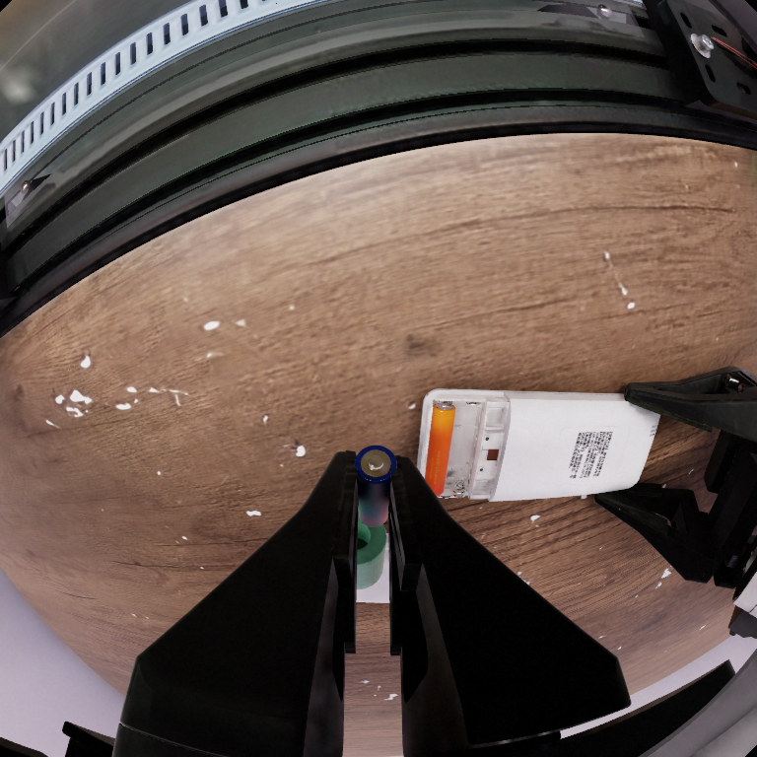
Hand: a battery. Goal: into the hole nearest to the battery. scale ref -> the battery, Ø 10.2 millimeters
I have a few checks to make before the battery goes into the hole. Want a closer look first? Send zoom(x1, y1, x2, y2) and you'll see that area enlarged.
zoom(290, 400, 440, 550)
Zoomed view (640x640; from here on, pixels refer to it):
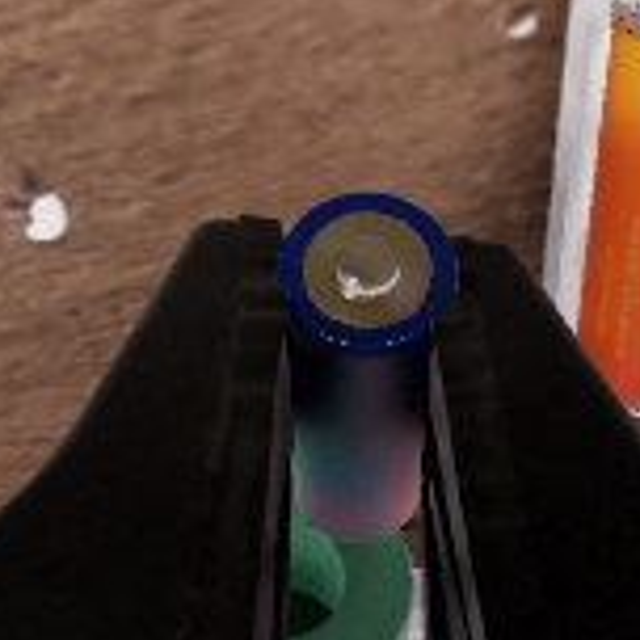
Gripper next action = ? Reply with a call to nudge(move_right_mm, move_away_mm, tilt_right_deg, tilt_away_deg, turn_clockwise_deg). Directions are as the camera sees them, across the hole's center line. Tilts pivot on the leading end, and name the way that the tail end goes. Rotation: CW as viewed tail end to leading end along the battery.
nudge(-6.9, -3.8, 0, 10, 0)
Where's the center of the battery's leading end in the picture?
(357, 485)
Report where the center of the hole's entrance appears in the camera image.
(276, 577)
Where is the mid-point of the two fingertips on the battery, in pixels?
(364, 320)
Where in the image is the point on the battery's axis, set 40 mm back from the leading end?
(366, 293)
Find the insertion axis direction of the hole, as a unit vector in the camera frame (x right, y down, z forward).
[-0.02, 0.74, 0.68]
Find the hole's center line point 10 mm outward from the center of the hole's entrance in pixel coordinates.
(272, 530)
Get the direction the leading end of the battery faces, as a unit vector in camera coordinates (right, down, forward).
[-0.03, 0.61, 0.79]
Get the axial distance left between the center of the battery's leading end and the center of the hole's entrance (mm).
10.2 mm
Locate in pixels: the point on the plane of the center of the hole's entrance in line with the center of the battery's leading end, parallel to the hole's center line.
(356, 535)
